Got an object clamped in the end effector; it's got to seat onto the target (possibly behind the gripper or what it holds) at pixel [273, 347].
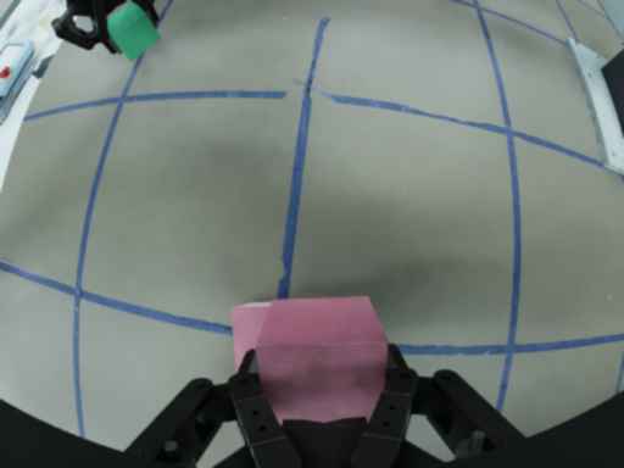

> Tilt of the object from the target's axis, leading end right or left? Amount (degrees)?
0°
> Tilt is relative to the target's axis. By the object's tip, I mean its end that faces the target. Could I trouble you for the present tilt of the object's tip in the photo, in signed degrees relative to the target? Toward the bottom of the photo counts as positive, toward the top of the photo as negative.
-18°
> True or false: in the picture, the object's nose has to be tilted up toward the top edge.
False
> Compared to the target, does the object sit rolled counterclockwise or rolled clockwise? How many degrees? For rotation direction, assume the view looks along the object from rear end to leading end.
2° clockwise
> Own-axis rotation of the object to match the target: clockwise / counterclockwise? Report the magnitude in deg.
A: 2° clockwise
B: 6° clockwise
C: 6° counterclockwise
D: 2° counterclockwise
D
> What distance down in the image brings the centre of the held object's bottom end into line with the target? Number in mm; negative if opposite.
9.8
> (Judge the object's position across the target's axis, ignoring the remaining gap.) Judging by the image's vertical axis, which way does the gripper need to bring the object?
Down
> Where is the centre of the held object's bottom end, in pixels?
(321, 338)
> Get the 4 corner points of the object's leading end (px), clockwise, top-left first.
(272, 299), (367, 295), (365, 372), (279, 375)
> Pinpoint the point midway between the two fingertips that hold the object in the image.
(321, 355)
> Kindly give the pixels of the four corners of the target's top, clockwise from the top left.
(229, 307), (311, 303), (318, 384), (237, 386)
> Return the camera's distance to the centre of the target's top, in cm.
21.8 cm
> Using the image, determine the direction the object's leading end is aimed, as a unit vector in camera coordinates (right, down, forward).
[0.01, -0.15, 0.99]
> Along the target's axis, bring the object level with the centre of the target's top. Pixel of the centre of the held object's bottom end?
(321, 334)
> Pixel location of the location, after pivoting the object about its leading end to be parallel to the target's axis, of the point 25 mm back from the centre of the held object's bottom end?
(322, 346)
